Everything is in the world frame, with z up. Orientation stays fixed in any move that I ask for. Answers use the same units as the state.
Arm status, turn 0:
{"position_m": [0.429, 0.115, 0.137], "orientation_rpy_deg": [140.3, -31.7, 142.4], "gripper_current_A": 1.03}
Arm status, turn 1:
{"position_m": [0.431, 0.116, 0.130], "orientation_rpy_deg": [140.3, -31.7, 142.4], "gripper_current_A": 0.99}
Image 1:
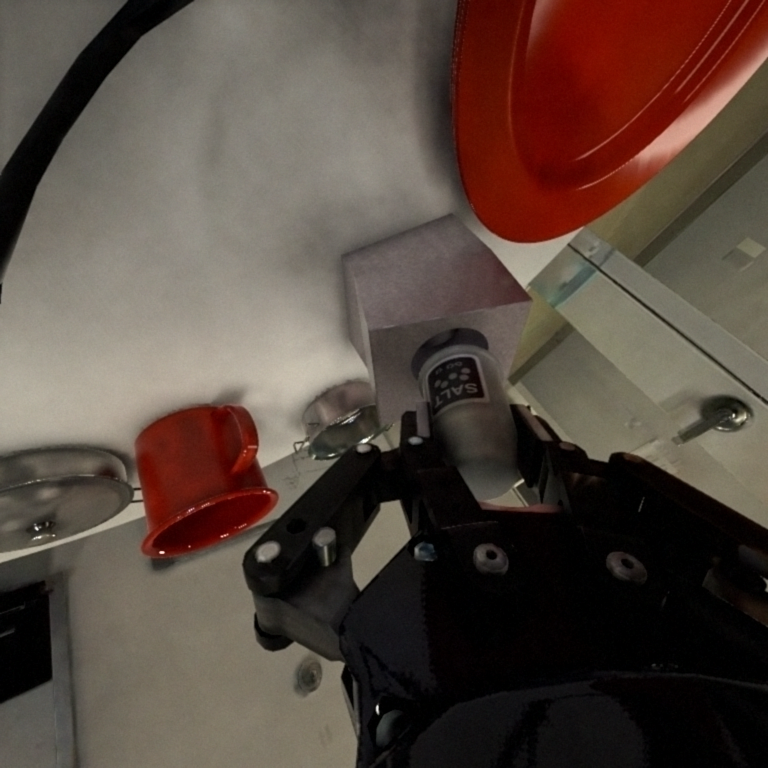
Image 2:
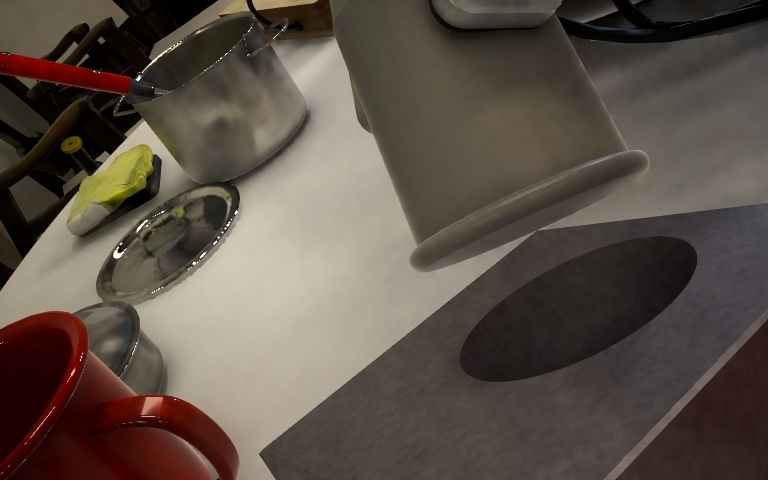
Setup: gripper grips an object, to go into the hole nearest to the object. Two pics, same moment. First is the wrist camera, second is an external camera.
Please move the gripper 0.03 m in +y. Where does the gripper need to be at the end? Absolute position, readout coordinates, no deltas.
[0.431, 0.146, 0.130]

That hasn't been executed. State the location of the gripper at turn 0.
[0.429, 0.115, 0.137]
